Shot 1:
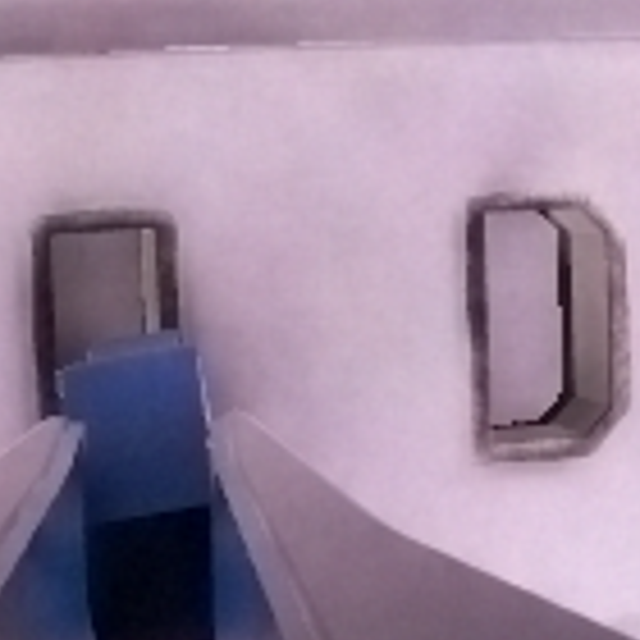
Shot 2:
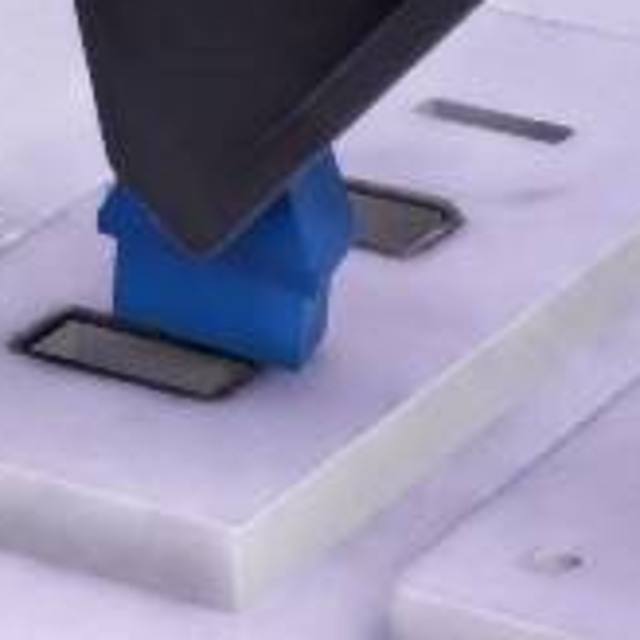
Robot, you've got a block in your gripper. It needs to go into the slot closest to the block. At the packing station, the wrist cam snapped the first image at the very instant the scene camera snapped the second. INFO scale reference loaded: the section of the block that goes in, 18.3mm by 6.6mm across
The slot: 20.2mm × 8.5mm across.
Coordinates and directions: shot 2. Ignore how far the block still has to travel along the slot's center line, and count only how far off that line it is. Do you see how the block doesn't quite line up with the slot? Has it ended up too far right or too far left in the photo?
It's ended up too far right.

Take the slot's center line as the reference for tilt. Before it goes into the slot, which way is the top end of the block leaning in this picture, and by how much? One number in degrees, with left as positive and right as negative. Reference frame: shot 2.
-4°

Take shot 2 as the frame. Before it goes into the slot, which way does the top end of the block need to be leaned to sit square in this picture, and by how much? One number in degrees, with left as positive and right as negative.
4°

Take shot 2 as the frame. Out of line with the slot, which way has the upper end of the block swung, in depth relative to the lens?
Toward the lens

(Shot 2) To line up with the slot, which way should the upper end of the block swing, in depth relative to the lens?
Away from the lens

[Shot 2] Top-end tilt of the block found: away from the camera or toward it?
The top end is tilted 13° toward the camera.

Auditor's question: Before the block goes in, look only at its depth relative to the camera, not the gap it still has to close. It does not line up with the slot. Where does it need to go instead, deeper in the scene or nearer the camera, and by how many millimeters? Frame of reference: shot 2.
Deeper in the scene, 1.3 mm

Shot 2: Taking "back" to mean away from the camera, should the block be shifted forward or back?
back

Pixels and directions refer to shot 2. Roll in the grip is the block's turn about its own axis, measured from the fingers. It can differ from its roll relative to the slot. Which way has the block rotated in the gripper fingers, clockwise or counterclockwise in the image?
Counterclockwise

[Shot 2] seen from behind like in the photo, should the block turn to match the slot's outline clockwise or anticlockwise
clockwise

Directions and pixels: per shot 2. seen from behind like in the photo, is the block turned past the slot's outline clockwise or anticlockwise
anticlockwise

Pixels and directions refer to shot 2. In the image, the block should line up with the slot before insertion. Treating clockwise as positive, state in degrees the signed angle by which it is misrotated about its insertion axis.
-9°
